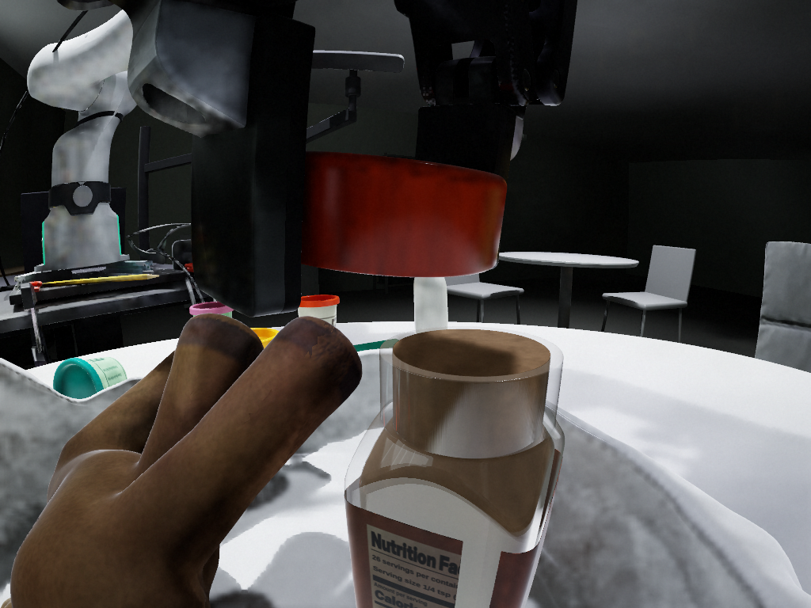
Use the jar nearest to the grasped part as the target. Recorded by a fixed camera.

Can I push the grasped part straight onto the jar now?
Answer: No. Swing the grasped part's top 7° left and 8° away from the camera, pivoting on its lower end. Shift the grasped part 18.7 mm right and 6.3 mm away from the camera. Then push it straight on.
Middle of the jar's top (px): [472, 347]
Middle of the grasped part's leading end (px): [375, 244]
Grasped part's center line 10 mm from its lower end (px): [380, 189]
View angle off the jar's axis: 73°
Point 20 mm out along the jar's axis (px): [474, 248]
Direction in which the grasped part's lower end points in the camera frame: [-0.12, 0.94, 0.32]
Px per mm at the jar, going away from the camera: 1.5
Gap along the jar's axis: 21.0 mm
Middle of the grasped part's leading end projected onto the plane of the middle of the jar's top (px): [376, 355]
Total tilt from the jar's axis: 11°
